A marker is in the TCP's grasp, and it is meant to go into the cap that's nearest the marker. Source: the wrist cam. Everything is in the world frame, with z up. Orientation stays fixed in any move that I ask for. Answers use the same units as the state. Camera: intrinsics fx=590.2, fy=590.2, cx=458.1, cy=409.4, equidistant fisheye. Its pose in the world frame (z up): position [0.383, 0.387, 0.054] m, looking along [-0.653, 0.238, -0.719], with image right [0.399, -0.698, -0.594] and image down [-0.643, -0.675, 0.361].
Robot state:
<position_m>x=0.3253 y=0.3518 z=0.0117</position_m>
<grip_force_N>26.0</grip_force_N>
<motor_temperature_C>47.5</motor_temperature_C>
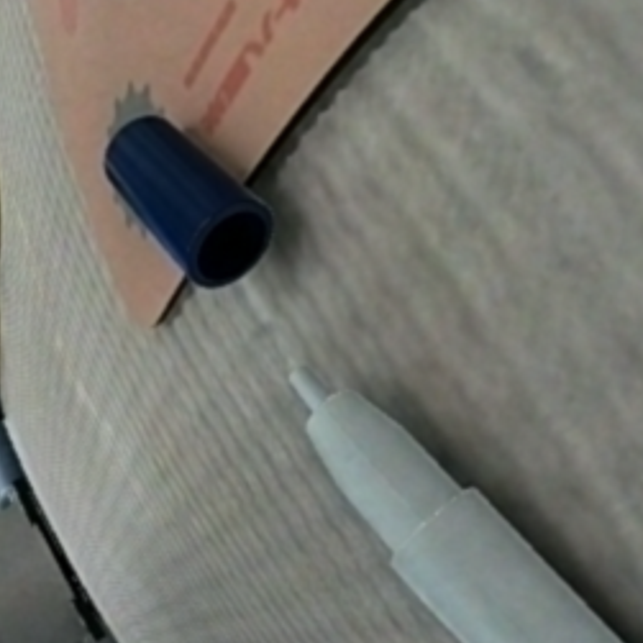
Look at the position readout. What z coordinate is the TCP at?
0.0117
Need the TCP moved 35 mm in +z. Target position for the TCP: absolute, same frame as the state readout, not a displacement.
x=0.3253 y=0.3518 z=0.0467
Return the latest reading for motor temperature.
47.5 C
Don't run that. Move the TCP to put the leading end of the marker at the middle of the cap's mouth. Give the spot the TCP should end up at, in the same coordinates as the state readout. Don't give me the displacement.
x=0.3323 y=0.3712 z=0.0111
